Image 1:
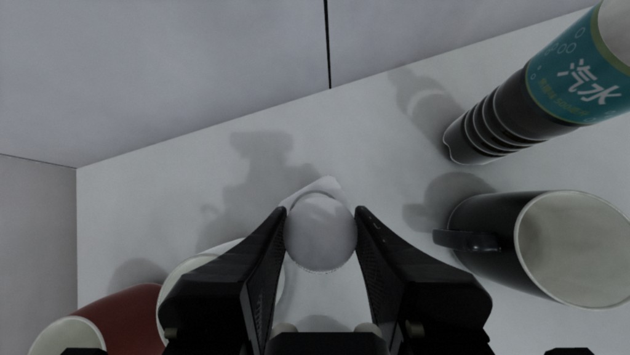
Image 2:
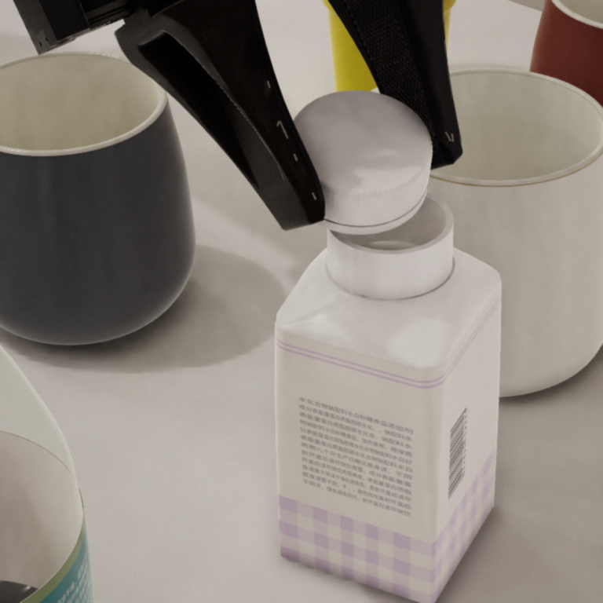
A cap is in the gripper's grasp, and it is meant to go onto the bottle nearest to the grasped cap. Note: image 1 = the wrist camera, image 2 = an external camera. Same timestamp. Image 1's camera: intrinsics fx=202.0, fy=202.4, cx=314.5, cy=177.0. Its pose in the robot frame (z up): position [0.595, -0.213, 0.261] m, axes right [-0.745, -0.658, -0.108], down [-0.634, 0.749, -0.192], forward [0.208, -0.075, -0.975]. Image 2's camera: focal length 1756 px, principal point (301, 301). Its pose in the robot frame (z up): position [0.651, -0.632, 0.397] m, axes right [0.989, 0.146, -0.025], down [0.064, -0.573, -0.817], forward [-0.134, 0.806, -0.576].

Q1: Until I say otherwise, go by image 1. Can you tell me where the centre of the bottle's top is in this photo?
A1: (315, 217)
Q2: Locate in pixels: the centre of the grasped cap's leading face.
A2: (319, 236)
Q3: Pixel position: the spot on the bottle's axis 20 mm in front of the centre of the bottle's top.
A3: (311, 216)
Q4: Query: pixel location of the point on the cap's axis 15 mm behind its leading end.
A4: (320, 231)
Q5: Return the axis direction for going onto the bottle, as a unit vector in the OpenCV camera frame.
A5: [0.11, 0.19, 0.98]
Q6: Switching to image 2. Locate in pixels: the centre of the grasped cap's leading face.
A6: (355, 179)
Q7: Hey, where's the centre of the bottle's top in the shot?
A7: (390, 219)
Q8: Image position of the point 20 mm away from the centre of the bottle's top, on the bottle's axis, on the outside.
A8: (390, 159)
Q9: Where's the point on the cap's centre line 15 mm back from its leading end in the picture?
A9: (359, 144)
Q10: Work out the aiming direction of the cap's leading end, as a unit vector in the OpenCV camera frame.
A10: [-0.06, 0.61, 0.79]
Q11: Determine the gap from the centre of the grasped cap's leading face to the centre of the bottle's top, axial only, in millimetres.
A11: 8.9 mm
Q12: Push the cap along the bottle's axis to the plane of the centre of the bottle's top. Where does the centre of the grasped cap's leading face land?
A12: (355, 205)
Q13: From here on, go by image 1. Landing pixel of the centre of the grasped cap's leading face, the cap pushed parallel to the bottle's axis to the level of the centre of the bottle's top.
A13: (321, 235)
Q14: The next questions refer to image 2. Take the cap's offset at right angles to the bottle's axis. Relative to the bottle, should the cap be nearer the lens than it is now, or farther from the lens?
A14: Nearer
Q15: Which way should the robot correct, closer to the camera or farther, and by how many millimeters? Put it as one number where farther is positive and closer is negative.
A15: -7.6 mm
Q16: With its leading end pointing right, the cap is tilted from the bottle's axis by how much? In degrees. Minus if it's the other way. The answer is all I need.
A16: -5
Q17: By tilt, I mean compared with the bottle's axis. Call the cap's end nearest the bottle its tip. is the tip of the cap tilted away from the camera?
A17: yes
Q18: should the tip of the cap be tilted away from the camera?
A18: no
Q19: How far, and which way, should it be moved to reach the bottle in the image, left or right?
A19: 10.0 mm right
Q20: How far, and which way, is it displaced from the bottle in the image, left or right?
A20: 10.0 mm left
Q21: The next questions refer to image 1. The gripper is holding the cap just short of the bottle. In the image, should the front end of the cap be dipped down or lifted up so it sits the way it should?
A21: up
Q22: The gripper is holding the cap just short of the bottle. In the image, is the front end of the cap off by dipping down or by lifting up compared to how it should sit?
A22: down
